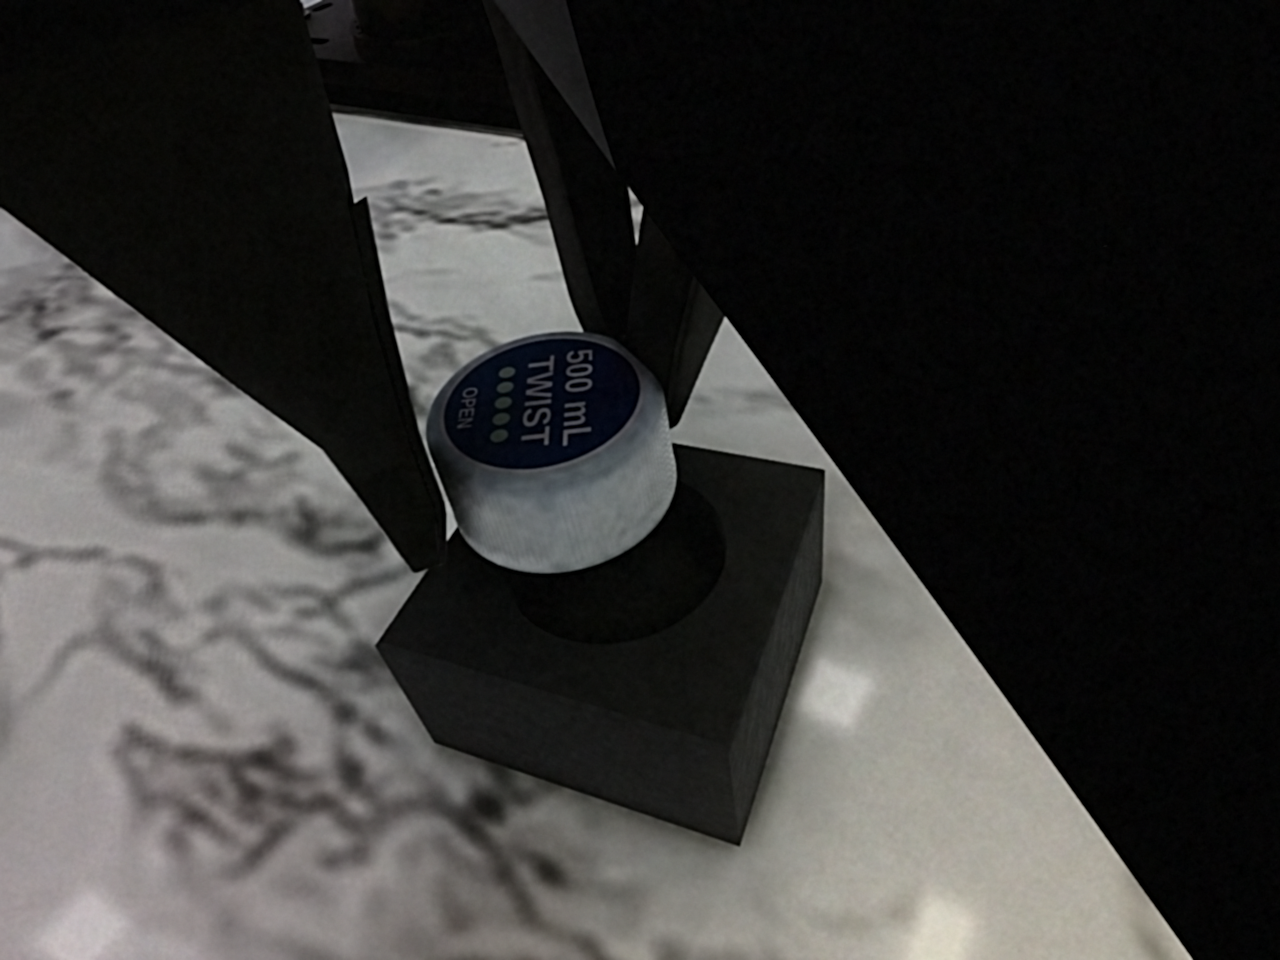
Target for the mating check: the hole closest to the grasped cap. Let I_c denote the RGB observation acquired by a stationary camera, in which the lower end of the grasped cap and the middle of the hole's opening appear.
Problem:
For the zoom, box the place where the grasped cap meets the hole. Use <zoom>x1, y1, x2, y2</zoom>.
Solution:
<zoom>440, 320, 890, 770</zoom>
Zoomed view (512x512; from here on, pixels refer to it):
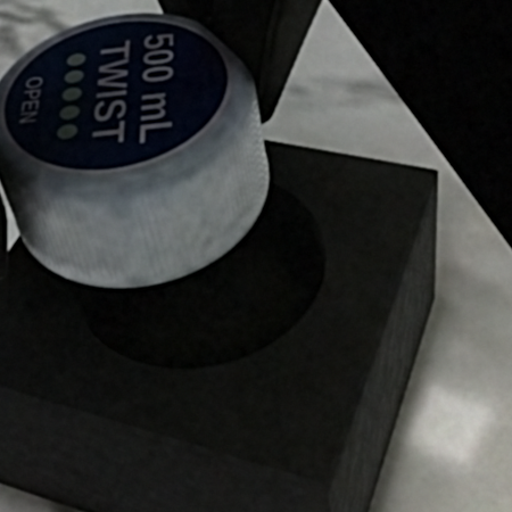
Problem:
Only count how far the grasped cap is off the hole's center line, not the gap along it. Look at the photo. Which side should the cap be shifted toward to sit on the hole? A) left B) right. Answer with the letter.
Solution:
B
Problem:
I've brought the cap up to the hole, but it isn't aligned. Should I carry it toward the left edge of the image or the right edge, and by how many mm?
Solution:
The right edge, 4.5 mm
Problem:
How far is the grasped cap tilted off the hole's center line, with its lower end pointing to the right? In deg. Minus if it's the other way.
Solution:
0
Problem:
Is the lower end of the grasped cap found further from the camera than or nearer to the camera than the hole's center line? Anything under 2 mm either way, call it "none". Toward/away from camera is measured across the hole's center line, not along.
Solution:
further
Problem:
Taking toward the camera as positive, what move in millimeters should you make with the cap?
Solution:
3.7 mm
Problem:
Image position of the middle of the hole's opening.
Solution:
(198, 261)
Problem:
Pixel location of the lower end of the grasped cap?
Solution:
(141, 187)
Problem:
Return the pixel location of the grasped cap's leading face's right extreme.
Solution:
(265, 156)
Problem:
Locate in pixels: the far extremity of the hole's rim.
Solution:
(175, 176)
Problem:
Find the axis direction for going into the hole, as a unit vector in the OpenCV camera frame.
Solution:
[0.13, 0.70, 0.70]
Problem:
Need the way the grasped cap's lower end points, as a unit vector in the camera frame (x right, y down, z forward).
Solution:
[0.12, 0.69, 0.71]
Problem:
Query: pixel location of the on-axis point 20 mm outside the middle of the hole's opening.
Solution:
(171, 144)
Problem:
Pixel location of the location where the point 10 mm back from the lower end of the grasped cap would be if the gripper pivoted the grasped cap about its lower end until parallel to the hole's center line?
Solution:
(124, 125)
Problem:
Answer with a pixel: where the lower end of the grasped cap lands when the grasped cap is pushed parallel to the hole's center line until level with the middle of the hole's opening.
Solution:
(158, 248)
